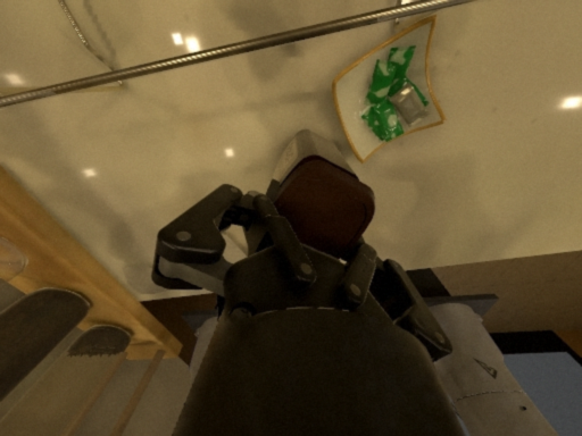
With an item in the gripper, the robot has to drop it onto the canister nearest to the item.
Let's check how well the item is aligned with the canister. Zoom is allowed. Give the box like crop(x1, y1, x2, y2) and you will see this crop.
crop(180, 80, 400, 300)
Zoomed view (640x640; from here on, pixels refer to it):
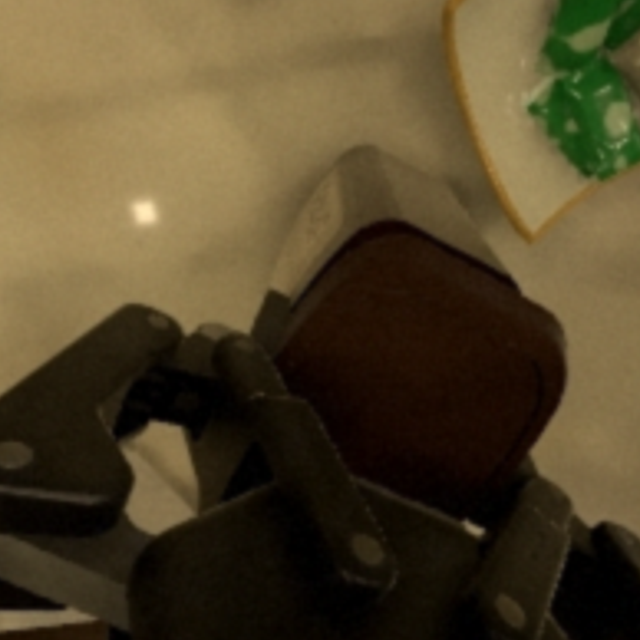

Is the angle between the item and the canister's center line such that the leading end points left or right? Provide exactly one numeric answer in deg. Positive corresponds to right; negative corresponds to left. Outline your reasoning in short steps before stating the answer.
Leading end at (377, 421)
10 mm back along its center line: (375, 444)
If it were straight, that would be at (380, 444)
The difference has a component of 4.7 px left
At about 3.87 px/mm, that's 4.7 / 3.87 = 1.2 mm
Its rear end leans asin(1.2 / 10) = 7° that way, so its leading end points right
Answer: 7
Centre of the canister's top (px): (371, 383)
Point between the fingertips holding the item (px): (376, 368)
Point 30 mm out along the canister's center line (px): (380, 447)
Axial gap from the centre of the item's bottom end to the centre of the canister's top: 18.2 mm
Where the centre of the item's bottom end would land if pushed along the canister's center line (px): (372, 384)
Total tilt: 7°
